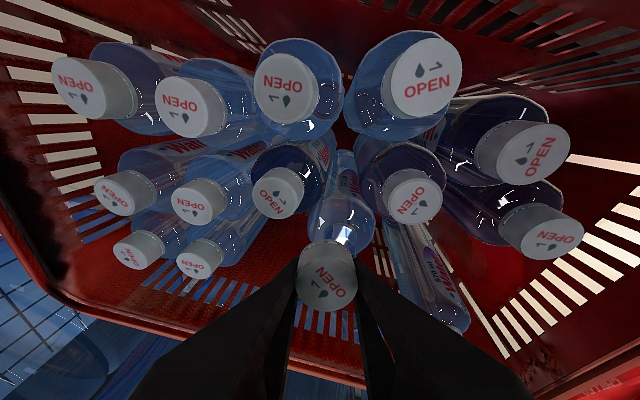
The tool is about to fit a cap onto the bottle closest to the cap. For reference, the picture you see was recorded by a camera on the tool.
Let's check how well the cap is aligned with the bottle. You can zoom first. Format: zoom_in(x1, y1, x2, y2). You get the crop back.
zoom_in(240, 160, 390, 310)
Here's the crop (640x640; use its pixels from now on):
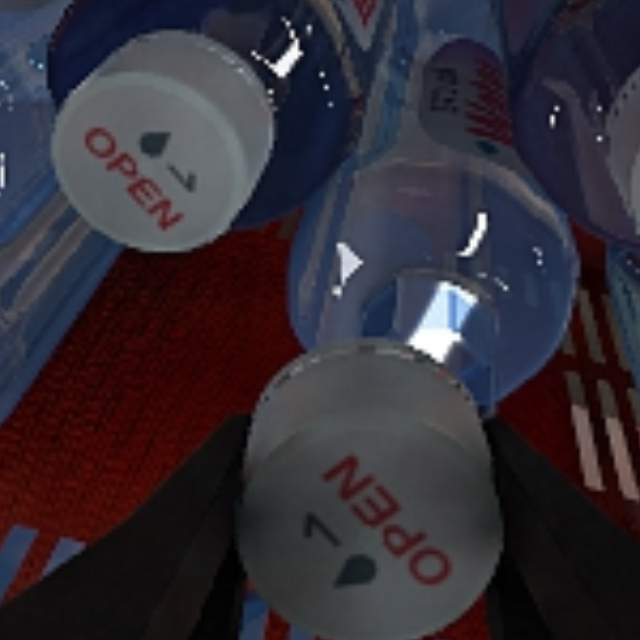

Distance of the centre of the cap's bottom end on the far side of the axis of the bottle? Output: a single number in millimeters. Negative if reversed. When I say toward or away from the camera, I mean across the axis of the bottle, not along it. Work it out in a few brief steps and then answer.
Leading end at (366, 444), bottle at (424, 387)
Gap along the axis ≈ 26.9 mm
Pushed straight on, it lands at (381, 325)
Its miss has a component of 57.2 px towards the camera
Scale that way ≈ 4.67 px/mm
Offset = 57.2 / 4.67 = 12.2 mm
Answer: -12.2

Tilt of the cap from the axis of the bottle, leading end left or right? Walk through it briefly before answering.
Leading end at (366, 444)
10 mm back along its center line: (367, 488)
If it were straight, that would be at (358, 503)
The difference has a component of 8.0 px right
At about 7.93 px/mm, that's 8.0 / 7.93 = 1.0 mm
Its rear end leans asin(1.0 / 10) = 6° that way, so its leading end points left
Answer: Left

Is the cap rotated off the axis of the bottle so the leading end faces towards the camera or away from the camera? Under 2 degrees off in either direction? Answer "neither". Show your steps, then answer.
If it were straight, the cap would be seen about 45° from end-on
It's seen about 31° from end-on
Its rear end leans 45 - 31 = 14° towards the camera, so its leading end points away from the camera
Answer: Away

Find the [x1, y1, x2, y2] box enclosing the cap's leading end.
[249, 336, 482, 546]

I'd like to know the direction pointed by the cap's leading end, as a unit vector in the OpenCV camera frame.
[0.01, -0.22, 0.98]

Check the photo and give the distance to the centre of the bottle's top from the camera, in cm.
14.7 cm

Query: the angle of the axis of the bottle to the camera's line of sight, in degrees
41
